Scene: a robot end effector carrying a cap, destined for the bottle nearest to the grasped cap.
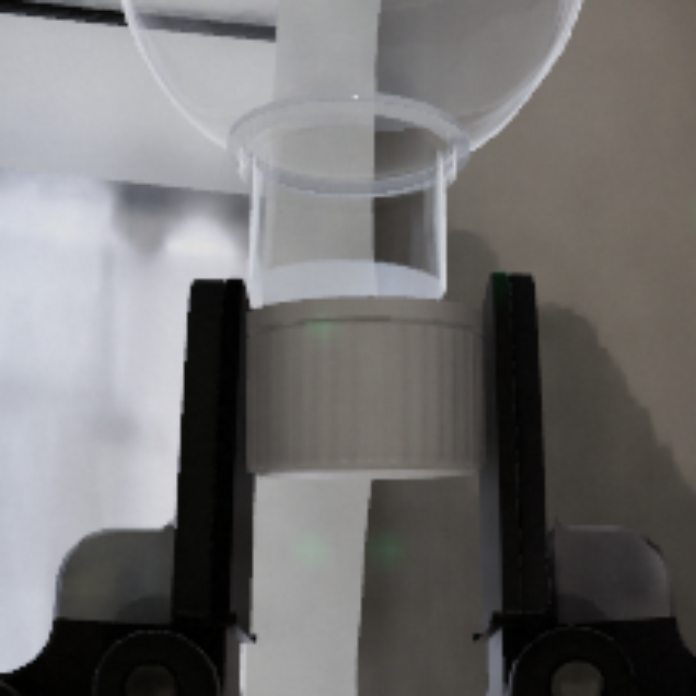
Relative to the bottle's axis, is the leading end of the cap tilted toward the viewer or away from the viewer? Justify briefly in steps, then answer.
If it were straight, the cap would be seen about 75° from end-on
It's seen about 80° from end-on
Its rear end leans 80 - 75 = 5° away from the viewer, so its leading end points toward the viewer
Answer: toward
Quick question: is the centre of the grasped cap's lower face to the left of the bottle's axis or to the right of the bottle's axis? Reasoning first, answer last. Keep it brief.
Leading end at (363,319), bottle at (345,291)
Gap along the axis ≈ 1.8 mm
Pushed straight on, it lands at (363,304)
Its miss has a component of 17.7 px to the right
Scale that way ≈ 8.79 px/mm
Offset = 17.7 / 8.79 = 2.0 mm
Answer: right
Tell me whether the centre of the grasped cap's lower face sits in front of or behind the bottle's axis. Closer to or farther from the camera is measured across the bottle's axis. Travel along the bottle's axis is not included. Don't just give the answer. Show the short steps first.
Leading end at (363,319), bottle at (345,291)
Gap along the axis ≈ 1.8 mm
Pushed straight on, it lands at (363,304)
Its miss has a component of 12.5 px away from the viewer
Scale that way ≈ 2.45 px/mm
Offset = 12.5 / 2.45 = 5.1 mm
Answer: behind
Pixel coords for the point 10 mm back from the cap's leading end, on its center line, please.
(364,404)
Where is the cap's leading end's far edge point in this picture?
(362,338)
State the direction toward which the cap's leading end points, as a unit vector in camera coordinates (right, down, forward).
[-0.01, -0.93, 0.37]
